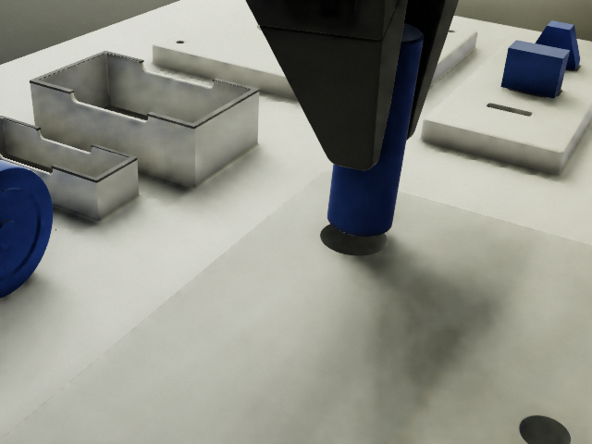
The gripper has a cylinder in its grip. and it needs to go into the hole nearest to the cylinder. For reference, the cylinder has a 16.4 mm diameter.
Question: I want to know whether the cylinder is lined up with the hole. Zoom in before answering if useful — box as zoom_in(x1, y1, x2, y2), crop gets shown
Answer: zoom_in(280, 140, 410, 270)
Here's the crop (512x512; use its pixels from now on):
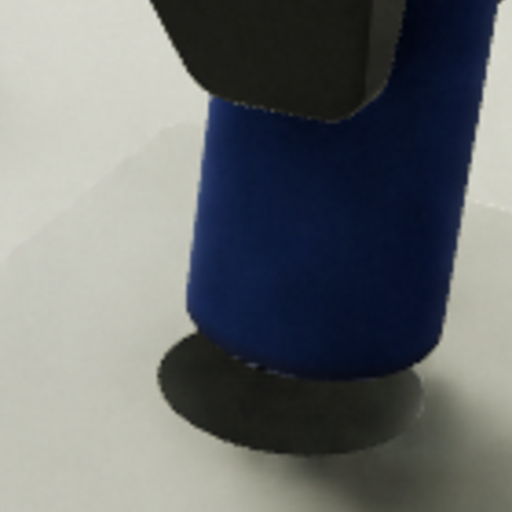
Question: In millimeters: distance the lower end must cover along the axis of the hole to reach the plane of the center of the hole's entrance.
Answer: 4.2 mm
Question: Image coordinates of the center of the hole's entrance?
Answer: (291, 383)
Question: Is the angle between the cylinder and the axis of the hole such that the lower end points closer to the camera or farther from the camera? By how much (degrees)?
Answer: Farther, 1°
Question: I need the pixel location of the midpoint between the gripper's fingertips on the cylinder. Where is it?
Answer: (357, 37)
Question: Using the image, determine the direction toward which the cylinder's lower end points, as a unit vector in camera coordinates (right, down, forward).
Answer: [-0.08, 0.85, 0.51]
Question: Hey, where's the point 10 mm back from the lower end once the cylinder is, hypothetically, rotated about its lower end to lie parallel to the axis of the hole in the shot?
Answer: (328, 179)
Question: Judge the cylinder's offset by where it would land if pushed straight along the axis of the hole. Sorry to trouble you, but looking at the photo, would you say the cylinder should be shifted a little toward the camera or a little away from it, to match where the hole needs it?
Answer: toward
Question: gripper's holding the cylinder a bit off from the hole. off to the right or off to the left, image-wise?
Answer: to the right
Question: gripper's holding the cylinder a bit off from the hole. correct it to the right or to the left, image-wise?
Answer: to the left
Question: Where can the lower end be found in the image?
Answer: (313, 318)
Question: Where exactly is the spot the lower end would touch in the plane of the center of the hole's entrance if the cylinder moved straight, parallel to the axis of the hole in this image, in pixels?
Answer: (307, 373)
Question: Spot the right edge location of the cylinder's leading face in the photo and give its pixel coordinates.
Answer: (442, 335)
